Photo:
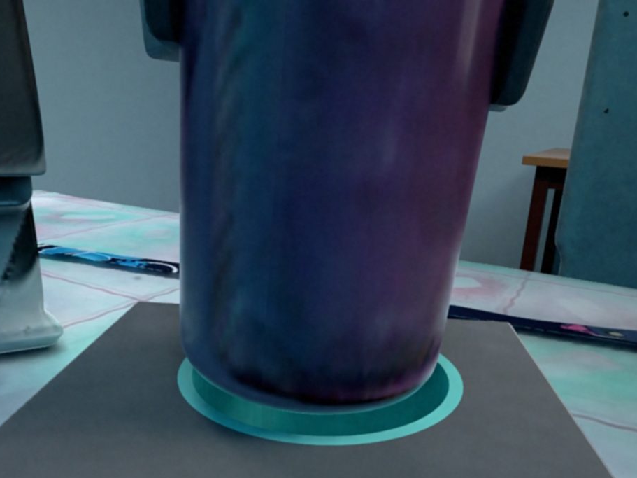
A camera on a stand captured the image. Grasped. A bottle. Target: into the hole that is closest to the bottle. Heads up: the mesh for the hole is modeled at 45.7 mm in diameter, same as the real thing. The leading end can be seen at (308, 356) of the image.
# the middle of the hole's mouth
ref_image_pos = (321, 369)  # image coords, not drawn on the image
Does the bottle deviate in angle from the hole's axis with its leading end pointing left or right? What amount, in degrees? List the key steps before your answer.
Leading end at (308, 356)
50 mm back along its center line: (340, 40)
If it were straight, that would be at (318, 39)
The difference has a component of 22.0 px right
At about 7.02 px/mm, that's 22.0 / 7.02 = 3.1 mm
Its top leans asin(3.1 / 50) = 4° that way, so its leading end points left
Final answer: left, 4°

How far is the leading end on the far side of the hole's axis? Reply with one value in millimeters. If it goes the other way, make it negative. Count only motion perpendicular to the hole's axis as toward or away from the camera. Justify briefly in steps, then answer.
Leading end at (308, 356), hole at (321, 369)
Gap along the axis ≈ 3.4 mm
Pushed straight in, it lands at (307, 374)
Its miss has a component of 5.0 px closer to the camera
Scale that way ≈ 2.37 px/mm
Offset = 5.0 / 2.37 = 2.1 mm
Final answer: -2.1

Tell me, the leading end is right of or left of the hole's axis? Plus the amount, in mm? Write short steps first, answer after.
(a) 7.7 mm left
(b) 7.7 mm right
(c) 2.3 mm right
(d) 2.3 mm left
Leading end at (308, 356), hole at (321, 369)
Gap along the axis ≈ 3.4 mm
Pushed straight in, it lands at (307, 374)
Its miss has a component of 13.1 px left
Scale that way ≈ 5.58 px/mm
Offset = 13.1 / 5.58 = 2.3 mm
Final answer: d

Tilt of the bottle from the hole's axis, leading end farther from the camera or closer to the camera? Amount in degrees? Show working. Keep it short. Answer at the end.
Leading end at (308, 356)
50 mm back along its center line: (340, 40)
If it were straight, that would be at (318, 39)
The difference has a component of 1.9 px closer to the camera
At about 0.67 px/mm, that's 1.9 / 0.67 = 2.8 mm
Its top leans asin(2.8 / 50) = 3° that way, so its leading end points farther from the camera
Final answer: farther, 3°

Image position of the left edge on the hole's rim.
(194, 365)

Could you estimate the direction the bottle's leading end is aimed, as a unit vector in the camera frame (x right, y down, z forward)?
[-0.10, 0.90, 0.42]
